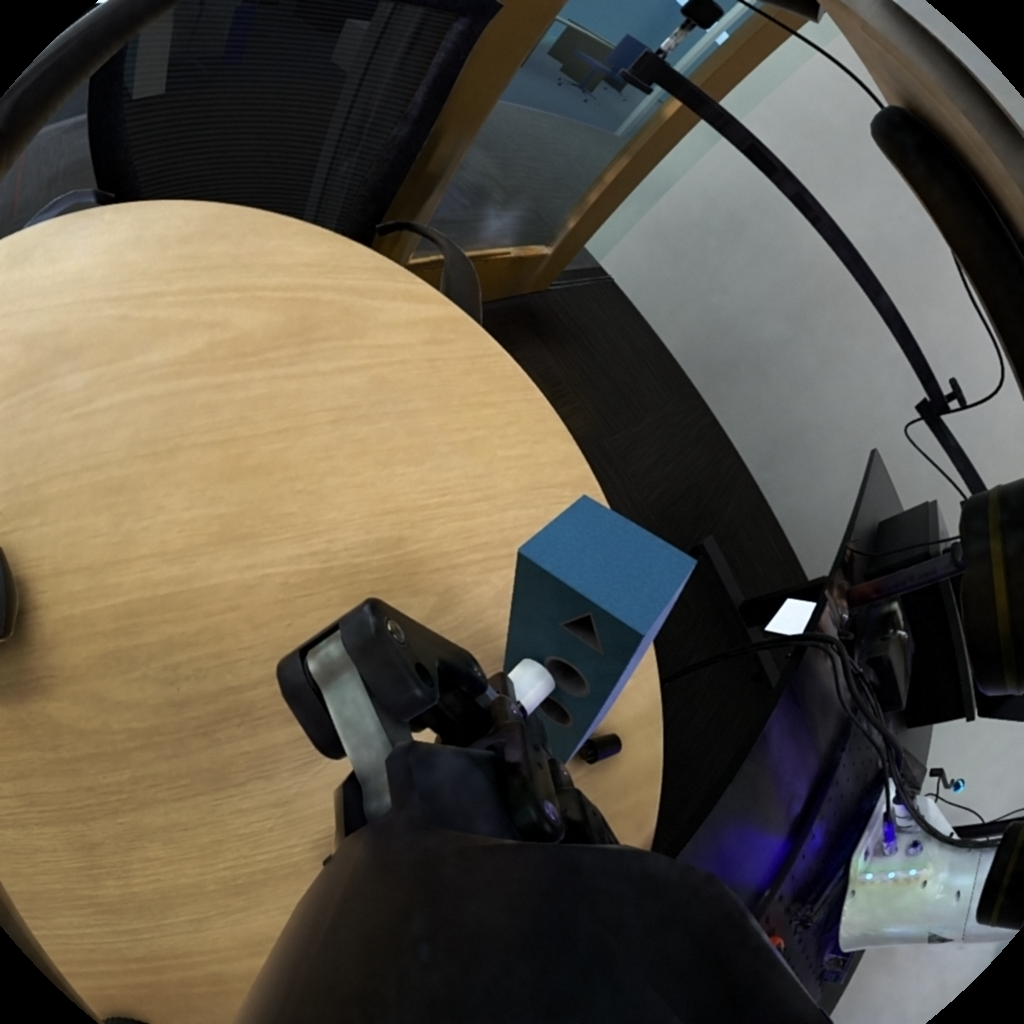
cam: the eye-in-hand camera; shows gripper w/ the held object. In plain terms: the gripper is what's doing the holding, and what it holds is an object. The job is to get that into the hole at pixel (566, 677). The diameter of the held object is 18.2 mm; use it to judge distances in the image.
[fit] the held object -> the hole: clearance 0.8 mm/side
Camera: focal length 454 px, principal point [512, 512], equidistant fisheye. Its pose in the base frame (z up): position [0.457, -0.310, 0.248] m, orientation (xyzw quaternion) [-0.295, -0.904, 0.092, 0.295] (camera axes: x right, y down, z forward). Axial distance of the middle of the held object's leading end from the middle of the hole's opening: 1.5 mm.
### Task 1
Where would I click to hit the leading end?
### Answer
[538, 673]
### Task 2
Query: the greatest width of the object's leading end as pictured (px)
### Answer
42 px
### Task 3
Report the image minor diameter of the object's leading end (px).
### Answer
17 px
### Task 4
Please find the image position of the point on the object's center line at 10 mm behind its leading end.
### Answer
[523, 689]
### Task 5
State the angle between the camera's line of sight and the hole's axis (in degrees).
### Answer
63°
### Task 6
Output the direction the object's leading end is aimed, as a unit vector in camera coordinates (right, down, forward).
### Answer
[0.66, -0.49, 0.58]
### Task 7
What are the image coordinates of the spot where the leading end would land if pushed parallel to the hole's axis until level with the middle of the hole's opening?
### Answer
[541, 671]
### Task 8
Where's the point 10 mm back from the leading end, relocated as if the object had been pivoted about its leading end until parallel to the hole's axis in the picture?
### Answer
[523, 689]
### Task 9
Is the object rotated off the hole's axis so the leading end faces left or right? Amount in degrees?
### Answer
0°
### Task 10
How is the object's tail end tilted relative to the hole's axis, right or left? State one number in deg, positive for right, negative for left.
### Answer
0
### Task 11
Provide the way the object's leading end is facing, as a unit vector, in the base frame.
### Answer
[-1.00, -0.01, 0.02]
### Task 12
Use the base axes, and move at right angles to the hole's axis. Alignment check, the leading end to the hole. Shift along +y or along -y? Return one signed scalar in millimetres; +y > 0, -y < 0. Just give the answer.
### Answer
4
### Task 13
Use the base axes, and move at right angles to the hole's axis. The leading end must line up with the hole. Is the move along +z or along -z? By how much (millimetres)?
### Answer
+z, 15 mm
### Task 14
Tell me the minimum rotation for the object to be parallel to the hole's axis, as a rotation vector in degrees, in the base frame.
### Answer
[0, -1, 0]
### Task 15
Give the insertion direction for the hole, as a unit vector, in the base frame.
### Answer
[-1.00, 0.00, 0.00]
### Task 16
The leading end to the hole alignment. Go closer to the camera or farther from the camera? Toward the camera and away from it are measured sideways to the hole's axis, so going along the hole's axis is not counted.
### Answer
closer
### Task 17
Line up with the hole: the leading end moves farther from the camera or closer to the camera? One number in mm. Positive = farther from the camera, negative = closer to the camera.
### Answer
-12
